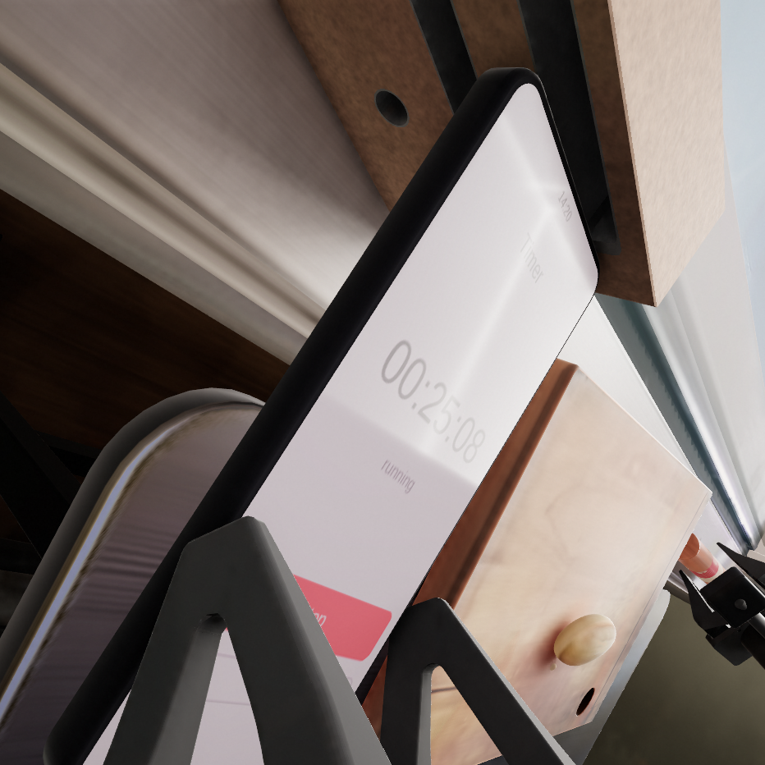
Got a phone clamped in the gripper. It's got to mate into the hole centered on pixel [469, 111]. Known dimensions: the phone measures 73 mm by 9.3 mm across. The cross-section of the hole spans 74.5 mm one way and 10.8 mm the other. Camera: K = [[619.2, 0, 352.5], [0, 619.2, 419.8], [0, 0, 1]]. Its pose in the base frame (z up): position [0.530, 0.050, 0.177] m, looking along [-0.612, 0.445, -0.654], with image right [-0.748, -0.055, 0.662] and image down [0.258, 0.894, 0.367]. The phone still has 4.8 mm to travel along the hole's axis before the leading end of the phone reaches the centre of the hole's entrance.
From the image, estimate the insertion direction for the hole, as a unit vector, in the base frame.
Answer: [-0.76, -0.65, 0.00]
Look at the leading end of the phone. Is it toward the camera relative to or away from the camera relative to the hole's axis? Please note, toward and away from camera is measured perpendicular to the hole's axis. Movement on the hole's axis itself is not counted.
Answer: toward
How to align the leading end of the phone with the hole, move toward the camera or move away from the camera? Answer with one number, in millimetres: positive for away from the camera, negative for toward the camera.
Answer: 8.3
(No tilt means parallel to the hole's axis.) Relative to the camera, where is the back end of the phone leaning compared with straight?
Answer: Away from the camera
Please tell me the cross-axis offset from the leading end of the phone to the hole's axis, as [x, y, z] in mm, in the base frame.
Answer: [8.9, -10.5, -24.8]
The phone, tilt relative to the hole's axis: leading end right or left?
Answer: left
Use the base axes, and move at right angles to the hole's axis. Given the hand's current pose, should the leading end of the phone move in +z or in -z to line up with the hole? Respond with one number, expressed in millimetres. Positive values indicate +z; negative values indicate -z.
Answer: -24.8
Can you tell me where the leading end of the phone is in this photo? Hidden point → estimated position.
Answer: (560, 181)
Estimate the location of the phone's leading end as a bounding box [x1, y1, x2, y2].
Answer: [505, 62, 602, 266]
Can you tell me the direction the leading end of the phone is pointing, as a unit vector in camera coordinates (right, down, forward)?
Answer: [0.53, -0.84, 0.10]
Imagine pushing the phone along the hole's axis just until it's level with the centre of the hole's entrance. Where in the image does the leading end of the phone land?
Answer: (571, 167)
